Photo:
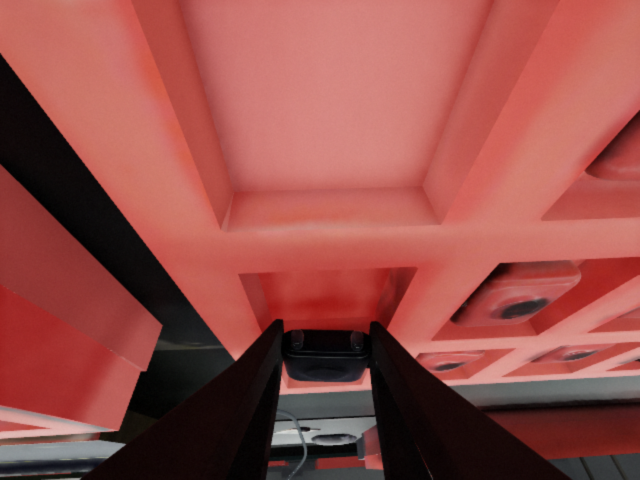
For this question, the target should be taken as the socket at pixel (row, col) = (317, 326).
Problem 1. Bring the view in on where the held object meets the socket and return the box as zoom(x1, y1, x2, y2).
zoom(130, 120, 490, 480)
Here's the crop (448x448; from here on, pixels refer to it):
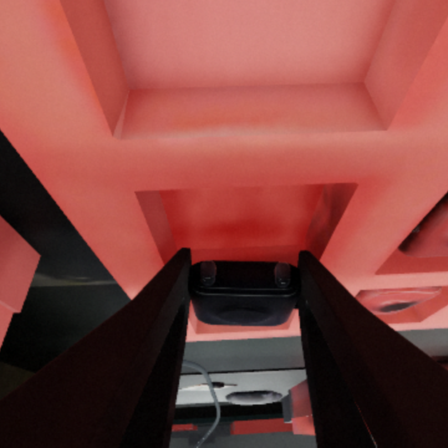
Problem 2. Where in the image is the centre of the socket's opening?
(244, 245)
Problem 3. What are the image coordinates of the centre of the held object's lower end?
(243, 283)
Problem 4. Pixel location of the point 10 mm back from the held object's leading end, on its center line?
(243, 315)
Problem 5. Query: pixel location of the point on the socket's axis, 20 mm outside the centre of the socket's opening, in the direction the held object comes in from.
(249, 323)
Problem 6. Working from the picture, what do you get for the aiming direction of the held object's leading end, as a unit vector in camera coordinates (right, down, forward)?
[0.02, -0.76, 0.65]
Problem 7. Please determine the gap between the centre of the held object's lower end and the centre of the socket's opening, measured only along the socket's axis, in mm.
1.4 mm
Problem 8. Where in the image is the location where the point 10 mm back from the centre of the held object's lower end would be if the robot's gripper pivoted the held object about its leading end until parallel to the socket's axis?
(245, 315)
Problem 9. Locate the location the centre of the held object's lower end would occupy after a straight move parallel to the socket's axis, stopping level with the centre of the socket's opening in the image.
(243, 279)
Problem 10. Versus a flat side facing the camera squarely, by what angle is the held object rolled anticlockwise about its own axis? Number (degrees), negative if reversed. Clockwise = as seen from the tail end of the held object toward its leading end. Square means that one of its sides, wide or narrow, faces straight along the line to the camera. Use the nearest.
-1
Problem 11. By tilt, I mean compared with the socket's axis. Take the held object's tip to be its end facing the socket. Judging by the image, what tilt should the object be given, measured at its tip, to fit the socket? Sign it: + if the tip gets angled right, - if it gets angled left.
-4°
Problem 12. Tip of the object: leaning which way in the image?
Right
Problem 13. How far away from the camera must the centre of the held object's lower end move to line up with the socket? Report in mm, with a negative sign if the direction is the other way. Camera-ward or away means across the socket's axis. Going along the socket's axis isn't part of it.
-27.9
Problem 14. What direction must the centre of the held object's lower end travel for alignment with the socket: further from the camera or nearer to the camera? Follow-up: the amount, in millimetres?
Nearer, 27.9 mm
